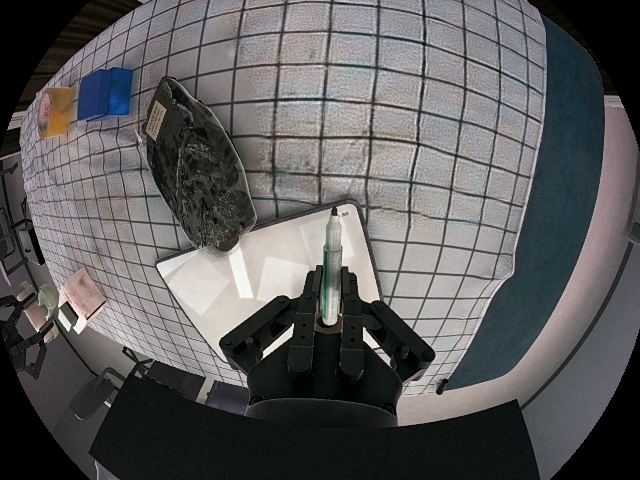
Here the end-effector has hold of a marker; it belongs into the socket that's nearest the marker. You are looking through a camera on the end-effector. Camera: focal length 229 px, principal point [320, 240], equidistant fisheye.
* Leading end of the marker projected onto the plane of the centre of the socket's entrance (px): [329, 323]
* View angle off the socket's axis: 45.2°
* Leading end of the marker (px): [329, 320]
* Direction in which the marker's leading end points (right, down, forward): [0.00, 0.86, 0.51]
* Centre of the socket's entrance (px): [325, 321]
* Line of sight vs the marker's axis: 39.5°
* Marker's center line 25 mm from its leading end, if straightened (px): [332, 302]

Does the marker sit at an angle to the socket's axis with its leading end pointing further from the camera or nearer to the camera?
Further

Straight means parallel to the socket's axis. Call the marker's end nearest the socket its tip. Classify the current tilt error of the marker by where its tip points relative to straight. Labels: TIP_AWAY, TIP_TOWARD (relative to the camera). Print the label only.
TIP_AWAY

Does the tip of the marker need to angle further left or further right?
Further left

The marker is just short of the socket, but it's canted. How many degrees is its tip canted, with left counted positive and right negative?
-4.1°
